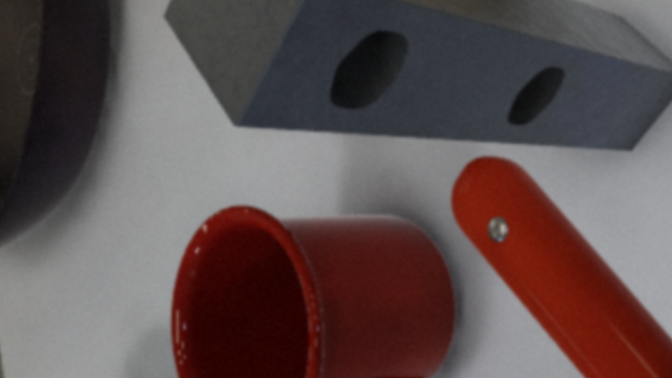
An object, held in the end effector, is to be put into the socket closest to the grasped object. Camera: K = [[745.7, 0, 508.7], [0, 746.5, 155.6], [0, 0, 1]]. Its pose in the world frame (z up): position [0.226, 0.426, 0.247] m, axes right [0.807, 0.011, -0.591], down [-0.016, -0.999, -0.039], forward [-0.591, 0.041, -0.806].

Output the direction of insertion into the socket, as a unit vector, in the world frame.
[-0.74, 0.68, 0.00]
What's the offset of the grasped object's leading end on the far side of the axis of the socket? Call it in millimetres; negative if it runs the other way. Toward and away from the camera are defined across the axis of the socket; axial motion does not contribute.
12.4
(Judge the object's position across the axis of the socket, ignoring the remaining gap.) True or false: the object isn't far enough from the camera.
False
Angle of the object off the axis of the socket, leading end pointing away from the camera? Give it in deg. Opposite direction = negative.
1
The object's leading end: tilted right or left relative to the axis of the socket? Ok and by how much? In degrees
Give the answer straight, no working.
Left, 1°
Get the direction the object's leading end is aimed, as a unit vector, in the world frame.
[-0.75, 0.66, 0.00]
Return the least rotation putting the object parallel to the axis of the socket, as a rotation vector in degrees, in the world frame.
[0, 0, -1]
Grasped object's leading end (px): x=467, y=169
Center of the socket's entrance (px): x=369, y=71
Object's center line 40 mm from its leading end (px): x=591, y=313
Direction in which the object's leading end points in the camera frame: [-0.60, -0.65, 0.47]
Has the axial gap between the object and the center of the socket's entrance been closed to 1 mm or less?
No
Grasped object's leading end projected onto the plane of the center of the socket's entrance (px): x=401, y=91
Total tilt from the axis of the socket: 1°
